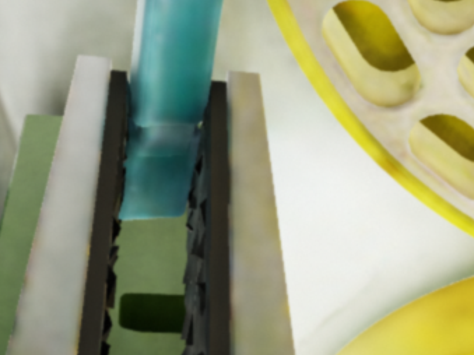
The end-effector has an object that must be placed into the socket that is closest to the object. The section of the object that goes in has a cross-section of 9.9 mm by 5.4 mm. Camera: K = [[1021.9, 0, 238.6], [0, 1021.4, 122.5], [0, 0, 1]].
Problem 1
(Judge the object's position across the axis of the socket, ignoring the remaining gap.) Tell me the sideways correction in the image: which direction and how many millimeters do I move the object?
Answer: Right, 3 mm
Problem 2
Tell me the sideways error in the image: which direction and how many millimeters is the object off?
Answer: Left, 3 mm
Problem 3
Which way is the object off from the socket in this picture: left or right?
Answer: left
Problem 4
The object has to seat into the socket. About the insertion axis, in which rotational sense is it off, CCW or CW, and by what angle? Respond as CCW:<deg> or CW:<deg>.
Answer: CCW:12.2
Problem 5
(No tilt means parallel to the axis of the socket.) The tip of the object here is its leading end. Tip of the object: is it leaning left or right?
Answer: Left.
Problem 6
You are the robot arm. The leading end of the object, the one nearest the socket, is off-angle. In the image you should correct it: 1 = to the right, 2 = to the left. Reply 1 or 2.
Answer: 1
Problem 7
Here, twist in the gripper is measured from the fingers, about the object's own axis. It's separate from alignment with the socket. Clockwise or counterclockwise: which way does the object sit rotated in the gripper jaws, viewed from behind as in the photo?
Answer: Counterclockwise
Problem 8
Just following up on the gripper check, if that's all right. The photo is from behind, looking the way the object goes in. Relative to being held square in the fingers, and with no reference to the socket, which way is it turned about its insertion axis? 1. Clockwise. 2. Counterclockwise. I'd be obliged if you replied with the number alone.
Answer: 2
